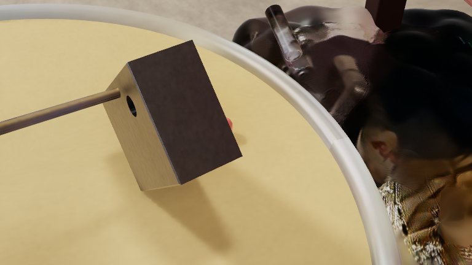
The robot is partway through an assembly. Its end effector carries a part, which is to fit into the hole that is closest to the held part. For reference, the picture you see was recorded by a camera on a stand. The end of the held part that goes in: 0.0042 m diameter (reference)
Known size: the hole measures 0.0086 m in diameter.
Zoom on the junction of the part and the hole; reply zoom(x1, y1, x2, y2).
zoom(60, 20, 180, 140)
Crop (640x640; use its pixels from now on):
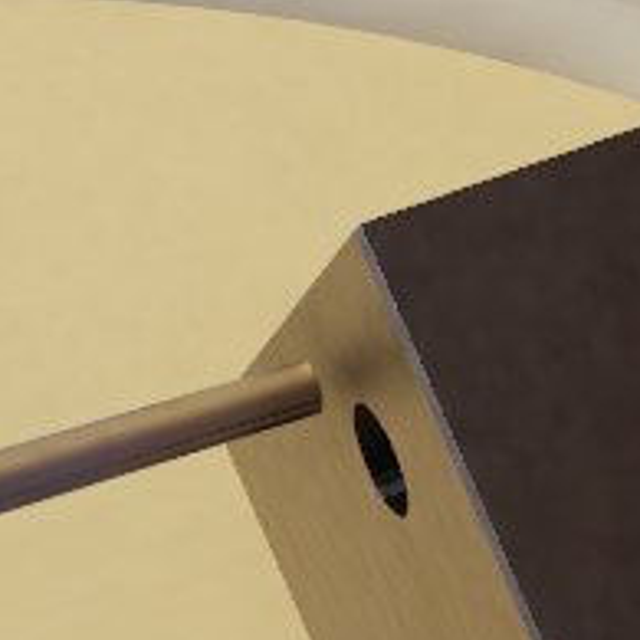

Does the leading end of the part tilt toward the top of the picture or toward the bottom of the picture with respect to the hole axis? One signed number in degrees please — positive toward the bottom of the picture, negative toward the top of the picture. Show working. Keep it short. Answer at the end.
Leading end at [311, 386]
10 mm back along its center line: [178, 427]
If it were straight, that would be at [179, 435]
The difference has a component of 8.0 px toward the top of the picture
At about 14.49 px/mm, that's 8.0 / 14.49 = 0.6 mm
Its tail end leans asin(0.6 / 10) = 3° that way, so its leading end points toward the bottom of the picture
=> 3

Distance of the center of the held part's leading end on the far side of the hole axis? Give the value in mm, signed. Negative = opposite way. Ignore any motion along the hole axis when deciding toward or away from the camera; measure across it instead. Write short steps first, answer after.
Leading end at [311, 386], hole at [380, 460]
Gap along the axis ≈ 1.5 mm
Pushed straight in, it lands at [331, 379]
Its miss has a component of 15.8 px further from the camera
Scale that way ≈ 3.64 px/mm
Offset = 15.8 / 3.64 = 4.3 mm
=> 4.3
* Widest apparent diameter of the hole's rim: 124 px
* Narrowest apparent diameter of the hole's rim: 32 px
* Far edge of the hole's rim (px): [365, 465]
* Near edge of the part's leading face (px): [319, 383]
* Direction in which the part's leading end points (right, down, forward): [0.83, -0.32, 0.46]
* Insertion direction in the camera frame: [0.83, -0.37, 0.41]
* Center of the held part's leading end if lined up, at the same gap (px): [360, 468]
